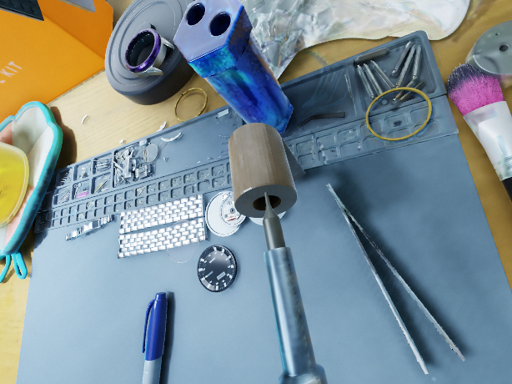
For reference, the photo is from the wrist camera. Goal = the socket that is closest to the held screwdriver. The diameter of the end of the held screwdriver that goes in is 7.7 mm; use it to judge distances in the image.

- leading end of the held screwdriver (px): [265, 192]
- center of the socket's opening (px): [266, 203]
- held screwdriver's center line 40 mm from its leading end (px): [294, 341]
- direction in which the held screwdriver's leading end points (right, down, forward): [-0.21, -0.91, 0.36]
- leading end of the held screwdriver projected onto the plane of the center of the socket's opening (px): [265, 188]
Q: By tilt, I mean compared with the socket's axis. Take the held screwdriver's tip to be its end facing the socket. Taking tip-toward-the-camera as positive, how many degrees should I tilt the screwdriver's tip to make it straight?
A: -6 degrees
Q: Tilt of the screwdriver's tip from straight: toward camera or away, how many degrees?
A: Toward, 6°
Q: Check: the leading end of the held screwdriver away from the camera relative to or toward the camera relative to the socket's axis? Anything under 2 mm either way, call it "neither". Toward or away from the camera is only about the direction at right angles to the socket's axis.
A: toward
